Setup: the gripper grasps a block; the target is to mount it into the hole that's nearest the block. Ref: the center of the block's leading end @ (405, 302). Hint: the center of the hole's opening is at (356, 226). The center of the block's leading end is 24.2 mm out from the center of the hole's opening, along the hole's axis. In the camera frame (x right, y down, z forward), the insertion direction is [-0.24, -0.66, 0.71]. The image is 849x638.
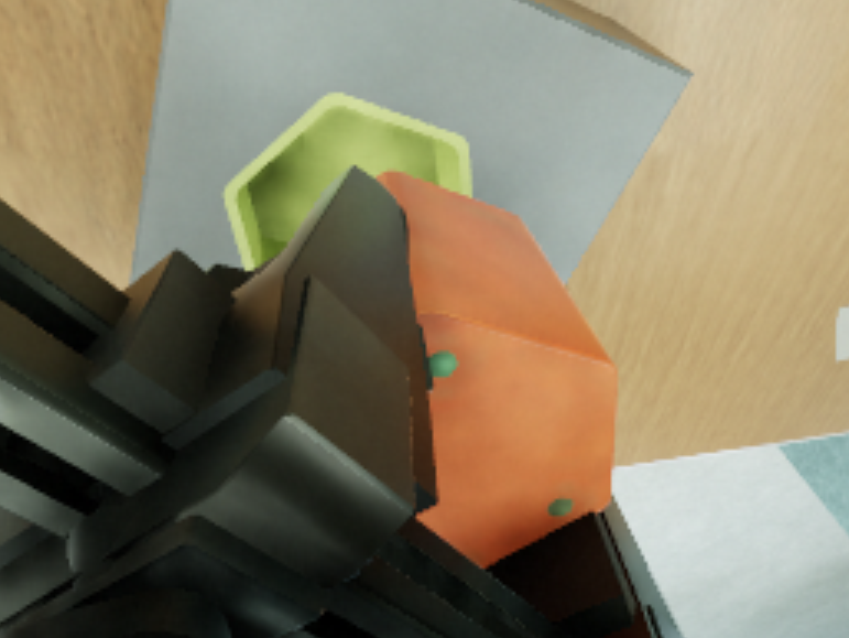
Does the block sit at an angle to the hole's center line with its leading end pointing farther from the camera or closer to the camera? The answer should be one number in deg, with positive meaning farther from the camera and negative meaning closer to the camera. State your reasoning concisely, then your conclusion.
If it were straight, the block would be seen about 39° from end-on
It's seen about 31° from end-on
Its tail end leans 39 - 31 = 8° closer to the camera, so its leading end points farther from the camera
=> 8
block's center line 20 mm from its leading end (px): (421, 376)
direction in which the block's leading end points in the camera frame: [-0.16, -0.57, 0.80]
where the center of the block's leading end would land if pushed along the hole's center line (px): (381, 225)
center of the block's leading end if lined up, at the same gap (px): (376, 305)
